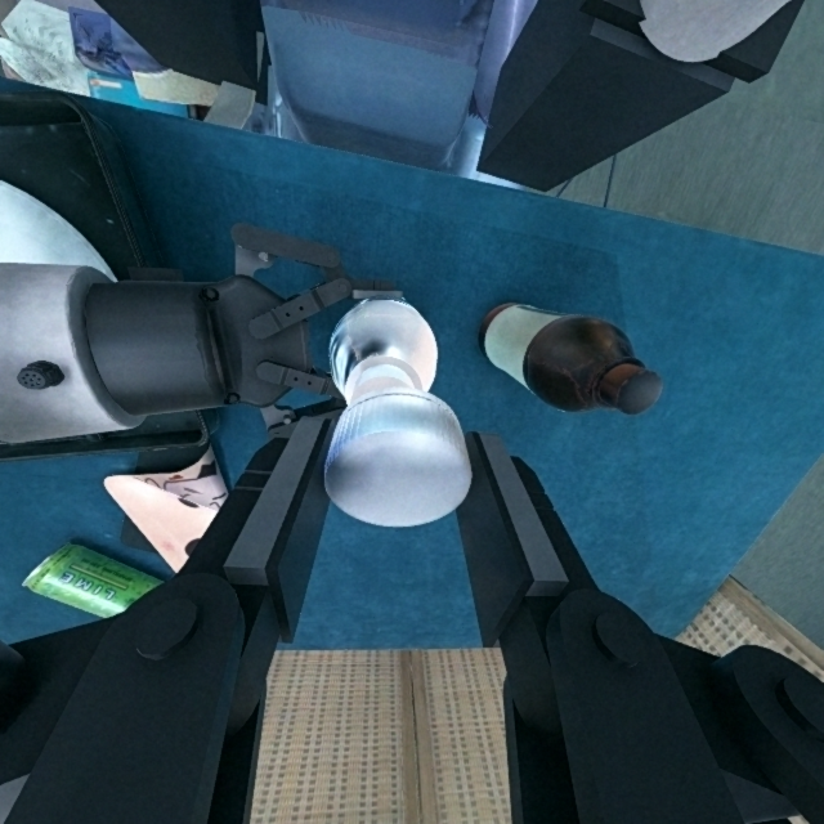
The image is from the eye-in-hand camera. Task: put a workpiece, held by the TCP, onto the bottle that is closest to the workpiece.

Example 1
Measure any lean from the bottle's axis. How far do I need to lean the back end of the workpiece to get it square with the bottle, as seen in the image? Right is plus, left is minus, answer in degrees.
4.0°
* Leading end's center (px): (399, 436)
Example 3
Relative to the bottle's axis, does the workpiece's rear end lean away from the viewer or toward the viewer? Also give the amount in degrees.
Away, 15.5°
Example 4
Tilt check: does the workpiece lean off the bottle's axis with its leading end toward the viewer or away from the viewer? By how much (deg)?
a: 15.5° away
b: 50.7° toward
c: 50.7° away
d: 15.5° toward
d
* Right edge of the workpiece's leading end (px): (460, 436)
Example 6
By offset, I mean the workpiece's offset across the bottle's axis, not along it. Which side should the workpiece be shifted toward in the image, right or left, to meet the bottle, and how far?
Left, 4.1 mm
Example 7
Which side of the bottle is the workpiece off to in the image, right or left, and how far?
Right, 4.1 mm
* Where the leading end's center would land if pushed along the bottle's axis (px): (395, 395)
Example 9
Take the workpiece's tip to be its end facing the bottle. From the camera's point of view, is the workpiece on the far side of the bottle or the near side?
The near side
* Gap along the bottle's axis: 31.1 mm
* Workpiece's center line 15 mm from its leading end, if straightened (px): (402, 469)
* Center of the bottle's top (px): (384, 409)
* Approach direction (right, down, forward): [-0.09, -0.40, 0.91]
